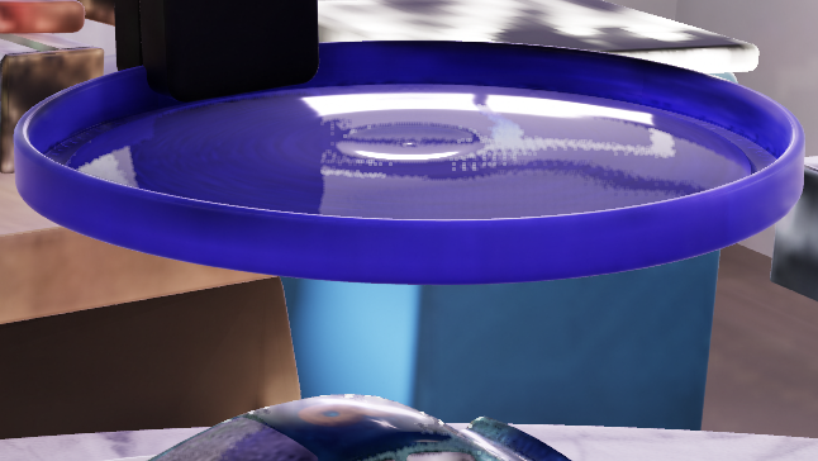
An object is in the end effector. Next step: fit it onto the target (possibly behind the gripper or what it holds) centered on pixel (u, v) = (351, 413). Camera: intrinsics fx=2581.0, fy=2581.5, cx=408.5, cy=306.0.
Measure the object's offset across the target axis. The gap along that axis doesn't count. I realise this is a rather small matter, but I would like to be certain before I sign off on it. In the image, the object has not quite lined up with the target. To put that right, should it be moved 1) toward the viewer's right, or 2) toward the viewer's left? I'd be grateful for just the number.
2
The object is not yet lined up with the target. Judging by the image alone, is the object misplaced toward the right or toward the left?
Toward the right
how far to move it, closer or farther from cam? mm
closer, 9.1 mm
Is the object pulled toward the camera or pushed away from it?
pushed
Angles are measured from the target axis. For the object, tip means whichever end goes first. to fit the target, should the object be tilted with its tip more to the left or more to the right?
left
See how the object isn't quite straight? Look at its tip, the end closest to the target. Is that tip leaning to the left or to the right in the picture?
Right
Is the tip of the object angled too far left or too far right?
Too far right
